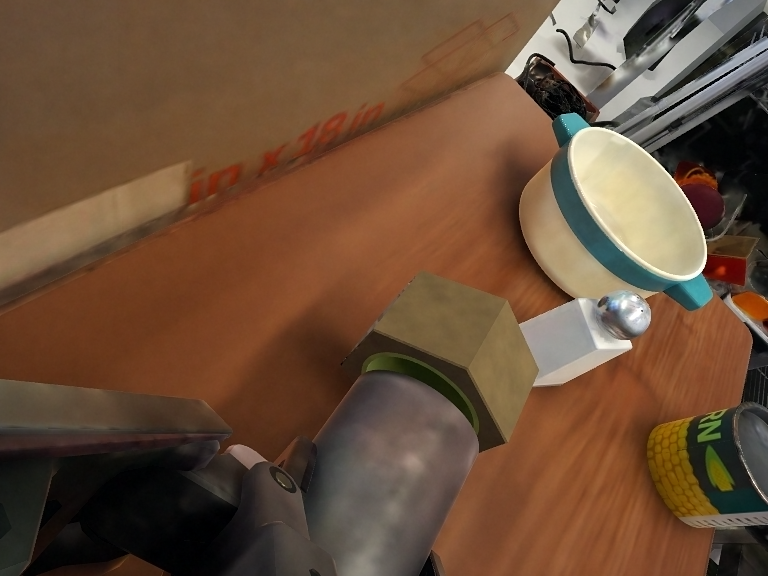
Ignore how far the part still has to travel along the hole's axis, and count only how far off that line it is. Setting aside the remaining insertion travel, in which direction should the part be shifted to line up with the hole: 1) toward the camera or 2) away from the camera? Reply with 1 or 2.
2

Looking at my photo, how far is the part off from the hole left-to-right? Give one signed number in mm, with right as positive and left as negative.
+2 mm

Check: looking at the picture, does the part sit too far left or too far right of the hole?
Too far right
